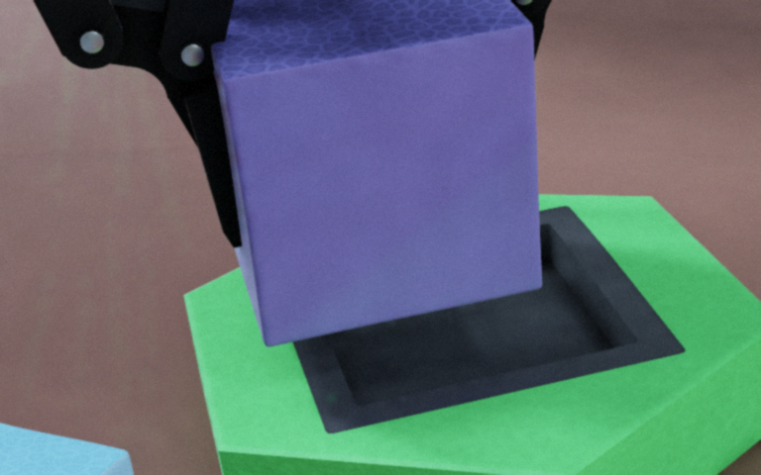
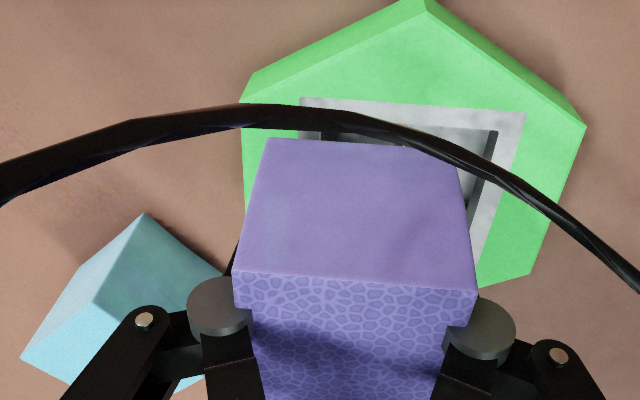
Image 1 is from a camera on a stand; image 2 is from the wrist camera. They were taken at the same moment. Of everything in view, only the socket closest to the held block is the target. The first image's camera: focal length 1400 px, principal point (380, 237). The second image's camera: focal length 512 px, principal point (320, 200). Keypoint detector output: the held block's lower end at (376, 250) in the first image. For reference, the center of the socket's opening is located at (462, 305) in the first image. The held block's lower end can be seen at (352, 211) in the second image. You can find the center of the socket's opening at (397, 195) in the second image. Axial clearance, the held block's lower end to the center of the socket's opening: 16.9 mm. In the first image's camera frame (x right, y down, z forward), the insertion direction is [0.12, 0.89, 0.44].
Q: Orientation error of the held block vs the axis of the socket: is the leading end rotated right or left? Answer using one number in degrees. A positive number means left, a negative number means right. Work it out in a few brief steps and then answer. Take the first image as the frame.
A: Leading end at (376, 250)
50 mm back along its center line: (352, 43)
If it were straight, that would be at (347, 39)
The difference has a component of 4.6 px right
At about 4.79 px/mm, that's 4.6 / 4.79 = 1.0 mm
Its tail end leans asin(1.0 / 50) = 1° that way, so its leading end points left
So: 1

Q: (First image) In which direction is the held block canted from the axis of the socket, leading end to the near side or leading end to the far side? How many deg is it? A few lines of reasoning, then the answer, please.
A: Leading end at (376, 250)
50 mm back along its center line: (352, 43)
If it were straight, that would be at (347, 39)
The difference has a component of 4.8 px to the near side
At about 1.5 px/mm, that's 4.8 / 1.5 = 3.2 mm
Its tail end leans asin(3.2 / 50) = 4° that way, so its leading end points to the far side
So: Far side, 4°

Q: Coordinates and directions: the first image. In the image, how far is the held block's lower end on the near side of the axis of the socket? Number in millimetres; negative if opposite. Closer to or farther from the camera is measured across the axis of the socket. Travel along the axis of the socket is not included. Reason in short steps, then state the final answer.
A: The first image: leading end at (376, 250), socket at (462, 305)
The second image: leading end at (352, 211), socket at (397, 195)
Let g be the gap along the axis, d the offset away from the first image's camera, and s the offset to the right in the first image
s ≈ -17.9 mm
In the first image it looks 14.3 mm out along the axis: 0.87 g + 0.49 d + 0.02 s = 14.3
In the second image it looks 4.5 mm out along the axis: 0.58 g - 0.76 d + 0.3 s = 4.5
Solving: g = 16.9 mm, d = -0.1 mm
So: 0.1

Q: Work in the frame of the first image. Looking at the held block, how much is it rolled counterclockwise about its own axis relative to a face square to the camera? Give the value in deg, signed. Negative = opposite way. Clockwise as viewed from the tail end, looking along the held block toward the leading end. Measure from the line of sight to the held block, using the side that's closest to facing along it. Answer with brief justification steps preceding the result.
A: Across its leading end, its midline runs from (242, 277) to (505, 223)
Square to the camera, that would run from (241, 265) to (511, 235)
So it's rolled about 10° counterclockwise
So: 10

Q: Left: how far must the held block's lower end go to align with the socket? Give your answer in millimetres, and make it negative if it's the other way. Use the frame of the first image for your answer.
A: -17.9

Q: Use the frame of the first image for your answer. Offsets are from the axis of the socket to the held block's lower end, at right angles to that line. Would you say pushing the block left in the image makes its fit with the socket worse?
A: Yes
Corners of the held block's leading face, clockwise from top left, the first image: (224, 216), (468, 168), (549, 289), (264, 350)
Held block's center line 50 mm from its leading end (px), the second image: (346, 323)
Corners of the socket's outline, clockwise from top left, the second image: (319, 117), (499, 130), (463, 262), (314, 249)
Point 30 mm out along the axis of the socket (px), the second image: (401, 245)
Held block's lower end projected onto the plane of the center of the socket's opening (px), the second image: (353, 185)
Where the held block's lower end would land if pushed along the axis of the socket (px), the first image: (384, 315)
